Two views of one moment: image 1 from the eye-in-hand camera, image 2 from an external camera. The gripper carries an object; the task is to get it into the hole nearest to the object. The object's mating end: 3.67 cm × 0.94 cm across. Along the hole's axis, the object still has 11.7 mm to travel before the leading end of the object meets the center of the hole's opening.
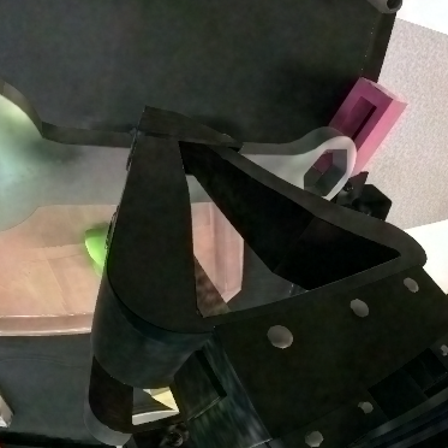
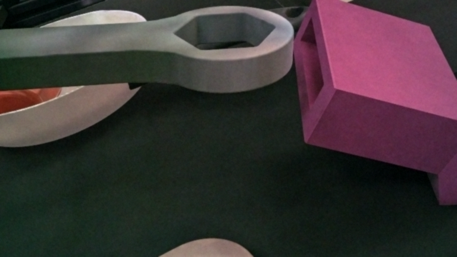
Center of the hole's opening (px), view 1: [348, 132]
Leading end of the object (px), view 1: [344, 167]
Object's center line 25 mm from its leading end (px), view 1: [309, 169]
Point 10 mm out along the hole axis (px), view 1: [341, 132]
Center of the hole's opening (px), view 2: [310, 60]
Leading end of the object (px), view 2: [291, 41]
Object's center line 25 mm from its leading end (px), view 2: [201, 46]
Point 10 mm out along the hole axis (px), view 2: [280, 52]
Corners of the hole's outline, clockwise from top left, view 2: [311, 16], [324, 84], [309, 110], [300, 41]
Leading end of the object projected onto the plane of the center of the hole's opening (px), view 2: [330, 52]
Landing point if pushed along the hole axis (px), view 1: [352, 165]

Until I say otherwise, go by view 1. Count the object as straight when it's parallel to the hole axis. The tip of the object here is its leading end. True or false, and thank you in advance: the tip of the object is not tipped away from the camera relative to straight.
True

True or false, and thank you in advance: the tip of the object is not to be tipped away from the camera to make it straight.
False

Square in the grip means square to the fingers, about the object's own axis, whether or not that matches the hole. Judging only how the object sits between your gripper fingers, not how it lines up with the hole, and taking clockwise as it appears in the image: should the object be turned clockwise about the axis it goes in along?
Yes

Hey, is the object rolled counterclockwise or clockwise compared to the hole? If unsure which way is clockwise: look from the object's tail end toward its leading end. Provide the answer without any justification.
Counterclockwise
